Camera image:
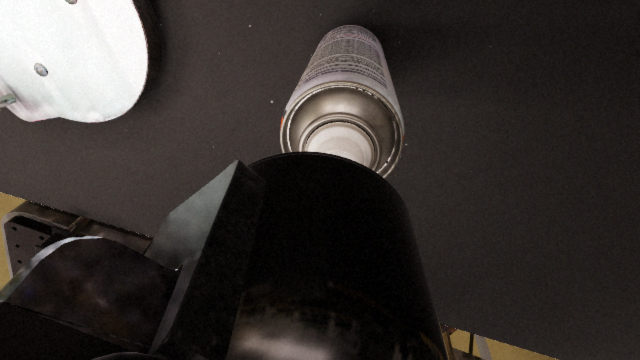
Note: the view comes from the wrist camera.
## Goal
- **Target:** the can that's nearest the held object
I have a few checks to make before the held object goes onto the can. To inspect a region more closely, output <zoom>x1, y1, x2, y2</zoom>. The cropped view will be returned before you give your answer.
<zoom>150, 20, 490, 360</zoom>
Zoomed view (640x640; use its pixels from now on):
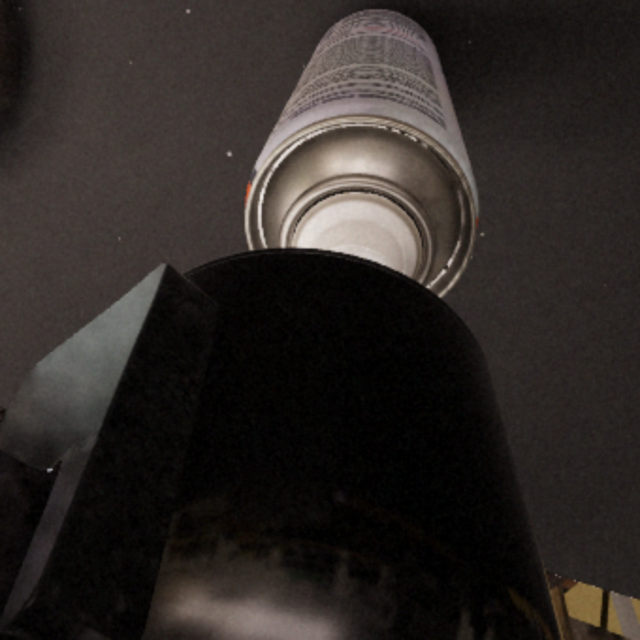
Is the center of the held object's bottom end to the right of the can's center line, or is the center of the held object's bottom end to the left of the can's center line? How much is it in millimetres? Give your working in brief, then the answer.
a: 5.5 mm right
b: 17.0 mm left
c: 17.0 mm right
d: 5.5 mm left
Leading end at (299, 416), can at (352, 288)
Gap along the axis ≈ 35.3 mm
Pushed straight on, it lands at (323, 284)
Its miss has a component of 29.6 px to the left
Scale that way ≈ 5.38 px/mm
Offset = 29.6 / 5.38 = 5.5 mm
Answer: d
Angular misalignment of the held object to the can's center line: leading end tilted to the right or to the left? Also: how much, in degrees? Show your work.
Leading end at (299, 416)
30 mm back along its center line: (278, 629)
If it were straight, that would be at (260, 629)
The difference has a component of 17.5 px to the right
At about 10.23 px/mm, that's 17.5 / 10.23 = 1.7 mm
Its rear end leans asin(1.7 / 30) = 3° that way, so its leading end points to the left
Answer: left, 3 degrees
